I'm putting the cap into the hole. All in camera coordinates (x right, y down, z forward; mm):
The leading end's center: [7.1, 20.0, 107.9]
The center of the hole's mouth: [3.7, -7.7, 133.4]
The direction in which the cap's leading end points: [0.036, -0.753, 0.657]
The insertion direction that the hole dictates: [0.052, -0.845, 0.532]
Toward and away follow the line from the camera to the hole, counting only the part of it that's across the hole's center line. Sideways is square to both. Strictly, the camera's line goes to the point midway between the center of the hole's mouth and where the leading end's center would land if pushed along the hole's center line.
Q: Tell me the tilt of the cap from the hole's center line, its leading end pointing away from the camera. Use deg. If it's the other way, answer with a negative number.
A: 9
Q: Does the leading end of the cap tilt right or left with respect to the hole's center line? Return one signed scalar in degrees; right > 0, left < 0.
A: -1
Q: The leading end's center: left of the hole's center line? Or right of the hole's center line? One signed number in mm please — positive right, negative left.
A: 5.5
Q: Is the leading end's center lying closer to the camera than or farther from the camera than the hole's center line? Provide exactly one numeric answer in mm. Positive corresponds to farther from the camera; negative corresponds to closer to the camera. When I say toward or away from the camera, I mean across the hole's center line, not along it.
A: -6.7
